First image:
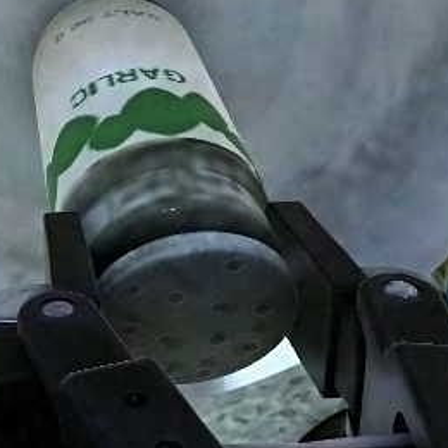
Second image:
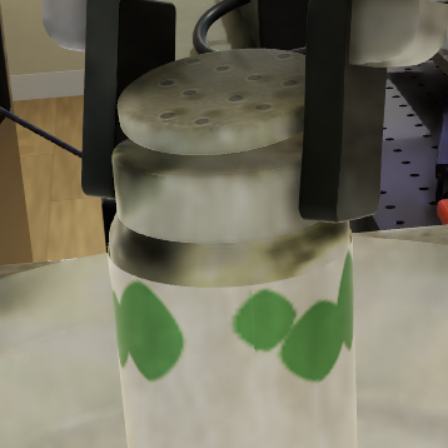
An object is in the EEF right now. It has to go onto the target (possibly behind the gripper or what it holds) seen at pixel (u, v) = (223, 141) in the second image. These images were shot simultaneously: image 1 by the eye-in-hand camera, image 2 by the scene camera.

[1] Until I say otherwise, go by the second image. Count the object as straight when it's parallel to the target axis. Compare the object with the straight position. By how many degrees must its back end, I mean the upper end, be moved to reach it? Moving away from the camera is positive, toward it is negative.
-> +7°

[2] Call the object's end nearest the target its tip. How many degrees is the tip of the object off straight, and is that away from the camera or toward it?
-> 7°, away from the camera

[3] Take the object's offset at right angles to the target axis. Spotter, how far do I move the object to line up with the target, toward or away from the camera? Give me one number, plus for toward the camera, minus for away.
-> +1.8 mm

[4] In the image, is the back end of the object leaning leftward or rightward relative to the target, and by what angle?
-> Leftward, 4°

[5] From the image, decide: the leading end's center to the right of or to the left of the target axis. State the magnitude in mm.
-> 0.9 mm right

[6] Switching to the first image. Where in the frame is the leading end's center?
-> (187, 302)

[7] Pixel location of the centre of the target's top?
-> (181, 292)

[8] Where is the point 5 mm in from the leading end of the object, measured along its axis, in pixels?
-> (193, 324)

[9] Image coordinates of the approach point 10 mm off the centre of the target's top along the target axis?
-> (192, 329)

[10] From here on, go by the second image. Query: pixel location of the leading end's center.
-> (226, 111)

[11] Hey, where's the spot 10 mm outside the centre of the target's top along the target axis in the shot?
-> (220, 87)

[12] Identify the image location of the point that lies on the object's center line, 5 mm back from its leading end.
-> (223, 85)

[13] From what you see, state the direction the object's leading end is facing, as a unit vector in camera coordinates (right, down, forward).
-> [0.13, 0.86, 0.49]

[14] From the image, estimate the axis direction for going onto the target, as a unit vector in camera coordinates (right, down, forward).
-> [0.06, 0.92, 0.38]

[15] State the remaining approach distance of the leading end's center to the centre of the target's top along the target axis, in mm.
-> 5.1 mm

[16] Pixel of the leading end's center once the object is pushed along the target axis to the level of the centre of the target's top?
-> (228, 138)

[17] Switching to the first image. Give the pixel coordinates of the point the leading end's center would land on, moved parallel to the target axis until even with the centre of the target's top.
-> (181, 284)
